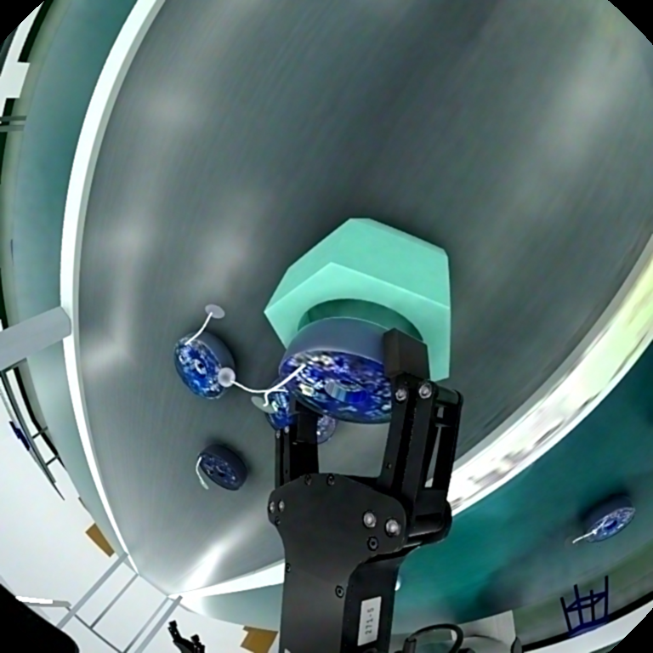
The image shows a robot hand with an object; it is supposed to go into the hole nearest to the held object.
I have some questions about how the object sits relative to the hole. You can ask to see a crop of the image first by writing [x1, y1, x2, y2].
[230, 220, 500, 490]
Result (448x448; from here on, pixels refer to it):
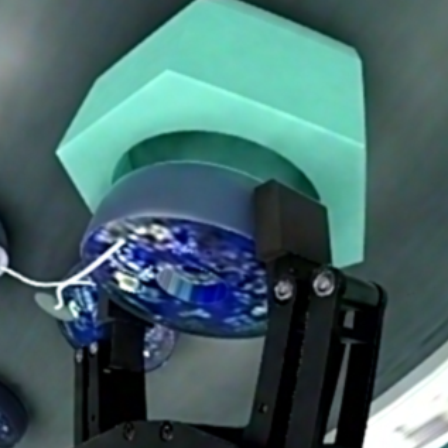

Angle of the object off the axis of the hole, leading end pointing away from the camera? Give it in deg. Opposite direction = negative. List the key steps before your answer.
Leading end at [207, 230]
20 mm back along its center line: [191, 287]
If it were straight, that would be at [191, 288]
The difference has a component of 0.4 px towards the camera
At about 1.65 px/mm, that's 0.4 / 1.65 = 0.2 mm
Its rear end leans asin(0.2 / 20) = 1° that way, so its leading end points away from the camera
Answer: 1
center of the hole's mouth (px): [214, 210]
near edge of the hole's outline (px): [233, 134]
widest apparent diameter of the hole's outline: 215 px
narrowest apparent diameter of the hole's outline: 132 px
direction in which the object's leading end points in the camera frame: [0.27, -0.73, 0.63]
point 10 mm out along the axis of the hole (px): [208, 236]

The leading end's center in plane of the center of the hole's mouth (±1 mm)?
no
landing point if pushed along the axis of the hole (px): [212, 209]
